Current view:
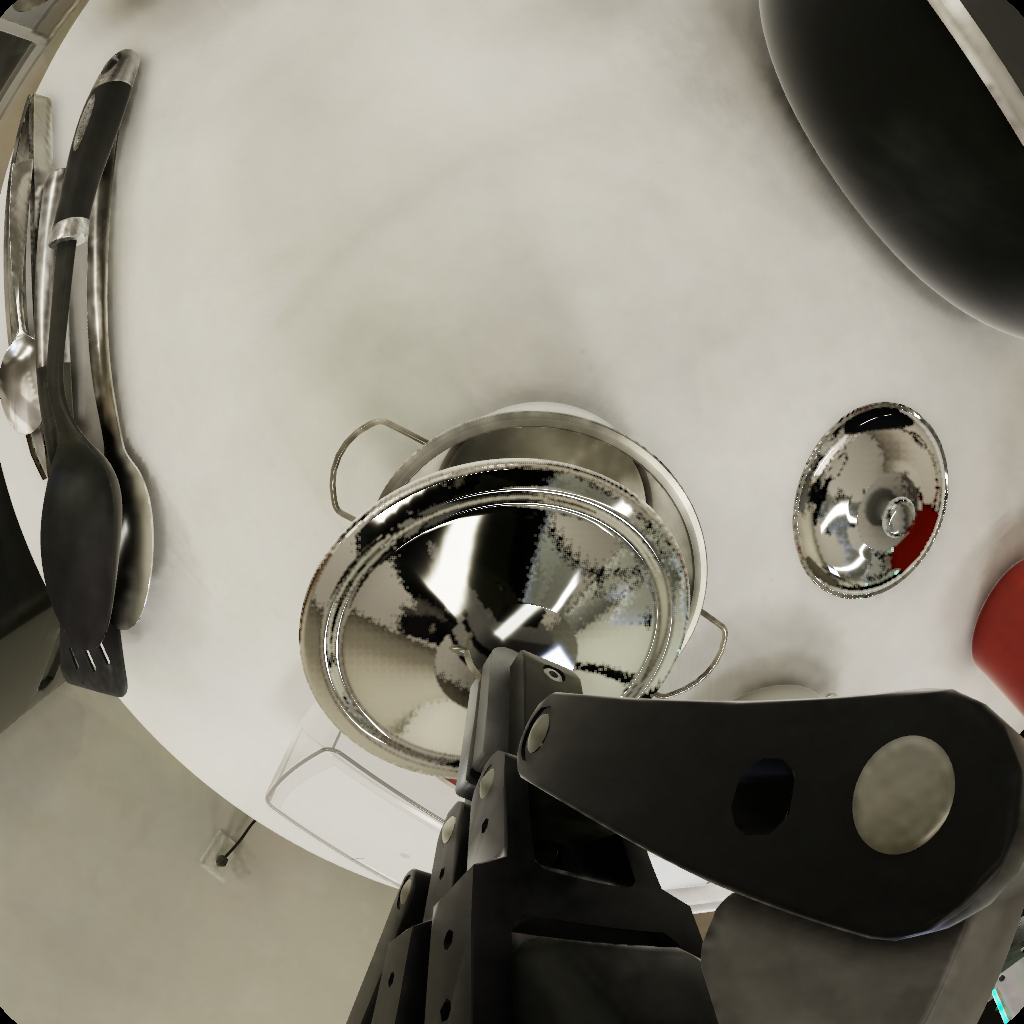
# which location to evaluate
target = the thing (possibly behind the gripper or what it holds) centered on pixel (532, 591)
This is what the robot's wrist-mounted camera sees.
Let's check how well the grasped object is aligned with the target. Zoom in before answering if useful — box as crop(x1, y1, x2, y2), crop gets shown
crop(290, 150, 910, 770)
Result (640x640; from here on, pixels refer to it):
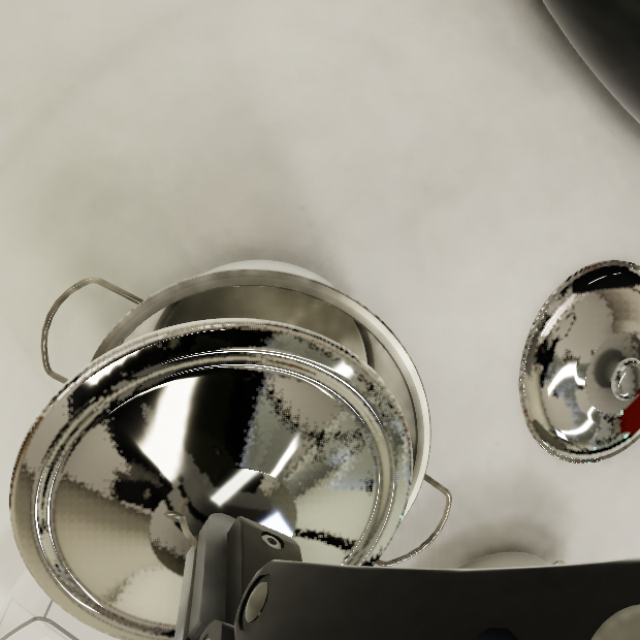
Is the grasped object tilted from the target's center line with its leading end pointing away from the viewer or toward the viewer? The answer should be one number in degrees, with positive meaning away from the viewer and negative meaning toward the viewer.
-3
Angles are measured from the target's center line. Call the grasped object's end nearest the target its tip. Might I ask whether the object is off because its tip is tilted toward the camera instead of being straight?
Yes
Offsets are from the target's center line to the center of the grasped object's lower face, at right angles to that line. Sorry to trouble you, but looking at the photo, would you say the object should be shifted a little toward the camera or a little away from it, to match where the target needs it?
toward
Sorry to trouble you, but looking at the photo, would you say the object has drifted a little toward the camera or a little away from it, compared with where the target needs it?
away
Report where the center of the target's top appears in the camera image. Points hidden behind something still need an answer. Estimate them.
(250, 455)
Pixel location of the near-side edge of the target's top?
(279, 269)
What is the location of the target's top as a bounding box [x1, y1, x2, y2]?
[75, 269, 432, 592]
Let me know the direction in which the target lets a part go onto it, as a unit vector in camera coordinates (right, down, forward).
[0.09, -0.31, 0.95]
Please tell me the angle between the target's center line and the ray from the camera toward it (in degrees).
28°
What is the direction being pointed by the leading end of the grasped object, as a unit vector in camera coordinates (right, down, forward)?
[-0.19, -0.39, 0.90]
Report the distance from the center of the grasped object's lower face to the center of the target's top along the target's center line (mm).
17.2 mm
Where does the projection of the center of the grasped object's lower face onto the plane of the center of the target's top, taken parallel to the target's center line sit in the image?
(228, 484)
